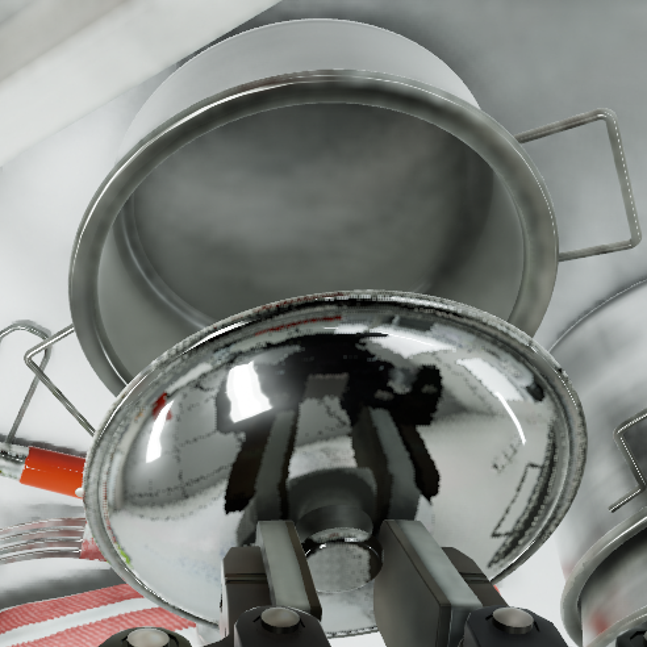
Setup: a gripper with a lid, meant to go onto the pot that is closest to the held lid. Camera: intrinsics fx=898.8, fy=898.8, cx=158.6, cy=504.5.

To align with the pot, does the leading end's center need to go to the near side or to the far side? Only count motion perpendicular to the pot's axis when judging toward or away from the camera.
near side

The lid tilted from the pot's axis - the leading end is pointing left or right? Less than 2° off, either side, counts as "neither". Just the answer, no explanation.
left

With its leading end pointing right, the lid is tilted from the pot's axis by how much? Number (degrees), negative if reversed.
-3

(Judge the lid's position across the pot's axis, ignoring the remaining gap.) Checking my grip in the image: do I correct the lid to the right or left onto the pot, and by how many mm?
Left, 1 mm

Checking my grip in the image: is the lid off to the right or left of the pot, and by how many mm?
Right, 1 mm

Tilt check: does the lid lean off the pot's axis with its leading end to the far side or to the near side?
far side
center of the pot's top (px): x=305, y=310
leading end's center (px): x=326, y=492
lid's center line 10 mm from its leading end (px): x=332, y=531
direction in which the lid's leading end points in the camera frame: [0.00, -0.74, 0.67]
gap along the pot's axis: 36 mm
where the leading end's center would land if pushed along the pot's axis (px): x=314, y=363
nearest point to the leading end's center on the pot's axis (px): x=316, y=441
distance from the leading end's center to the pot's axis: 15 mm
